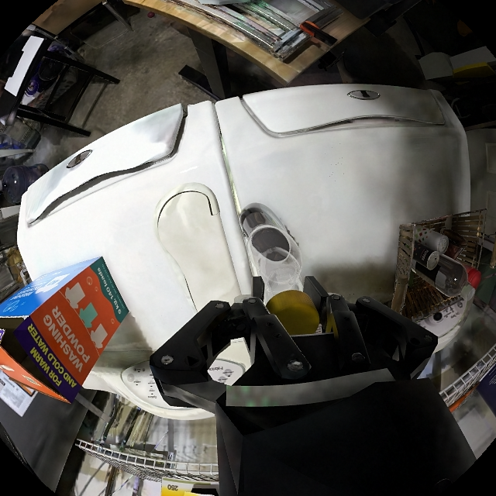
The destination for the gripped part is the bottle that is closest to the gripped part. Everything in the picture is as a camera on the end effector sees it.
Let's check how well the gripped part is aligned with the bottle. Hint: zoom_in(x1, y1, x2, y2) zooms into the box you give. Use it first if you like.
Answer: zoom_in(230, 230, 340, 340)
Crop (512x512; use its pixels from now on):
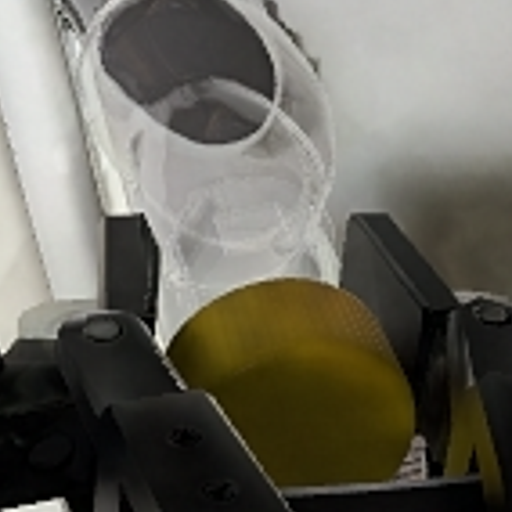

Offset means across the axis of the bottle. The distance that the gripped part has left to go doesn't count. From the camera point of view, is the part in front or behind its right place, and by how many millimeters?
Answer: In front, 9 mm
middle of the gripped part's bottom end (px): [273, 378]
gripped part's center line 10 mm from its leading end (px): [286, 419]
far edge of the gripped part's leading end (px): [300, 461]
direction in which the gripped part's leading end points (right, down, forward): [-0.02, -0.32, 0.95]
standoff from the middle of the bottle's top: 30 mm
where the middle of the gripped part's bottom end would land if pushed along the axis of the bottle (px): [240, 274]
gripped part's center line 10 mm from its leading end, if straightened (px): [286, 421]
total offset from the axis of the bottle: 9 mm
